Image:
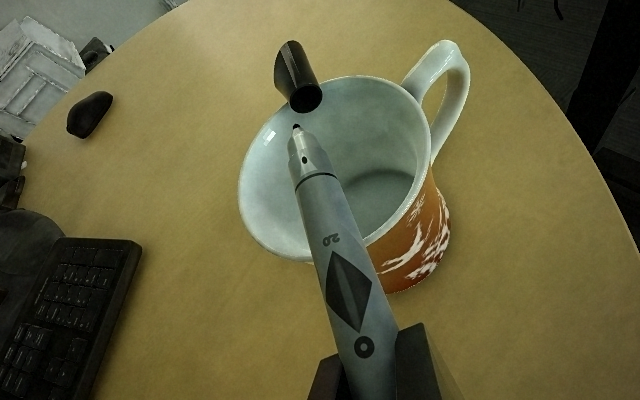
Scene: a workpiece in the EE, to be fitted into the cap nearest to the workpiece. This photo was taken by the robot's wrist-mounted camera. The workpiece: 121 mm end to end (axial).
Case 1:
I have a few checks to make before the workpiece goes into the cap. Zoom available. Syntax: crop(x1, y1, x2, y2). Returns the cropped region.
crop(230, 30, 390, 190)
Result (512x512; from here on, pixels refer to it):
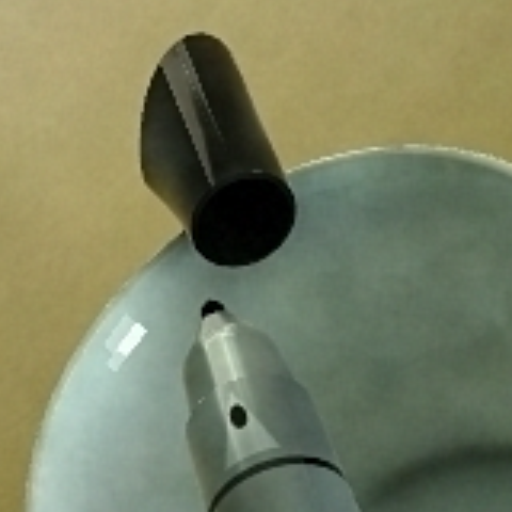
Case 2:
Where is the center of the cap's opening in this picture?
[244, 221]
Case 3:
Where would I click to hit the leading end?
[207, 297]
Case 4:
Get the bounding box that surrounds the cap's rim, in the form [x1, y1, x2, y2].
[197, 178, 289, 261]
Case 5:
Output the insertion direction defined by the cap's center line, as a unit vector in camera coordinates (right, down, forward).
[-0.30, -0.79, 0.54]
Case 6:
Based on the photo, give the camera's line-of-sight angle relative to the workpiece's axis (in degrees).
37.6
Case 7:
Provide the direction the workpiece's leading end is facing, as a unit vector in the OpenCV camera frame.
[-0.25, -0.76, 0.60]
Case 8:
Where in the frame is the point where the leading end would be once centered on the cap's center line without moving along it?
[285, 313]
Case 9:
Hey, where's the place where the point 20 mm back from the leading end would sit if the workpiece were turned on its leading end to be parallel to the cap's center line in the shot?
[251, 409]
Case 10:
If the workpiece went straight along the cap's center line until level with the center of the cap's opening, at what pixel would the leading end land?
[171, 202]
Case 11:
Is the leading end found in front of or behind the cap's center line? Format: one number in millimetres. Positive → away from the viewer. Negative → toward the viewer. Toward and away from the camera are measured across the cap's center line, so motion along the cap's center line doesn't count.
-8.0
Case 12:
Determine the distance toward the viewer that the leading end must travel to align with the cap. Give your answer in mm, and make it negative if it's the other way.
-8.0
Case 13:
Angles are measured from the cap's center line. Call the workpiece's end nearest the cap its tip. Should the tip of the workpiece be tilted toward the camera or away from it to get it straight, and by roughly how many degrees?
Toward the camera, 4.7°
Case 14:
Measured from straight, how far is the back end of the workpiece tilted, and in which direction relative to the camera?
4.7°, toward the camera
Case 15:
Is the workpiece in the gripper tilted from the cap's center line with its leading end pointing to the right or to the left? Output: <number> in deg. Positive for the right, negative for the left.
1.3
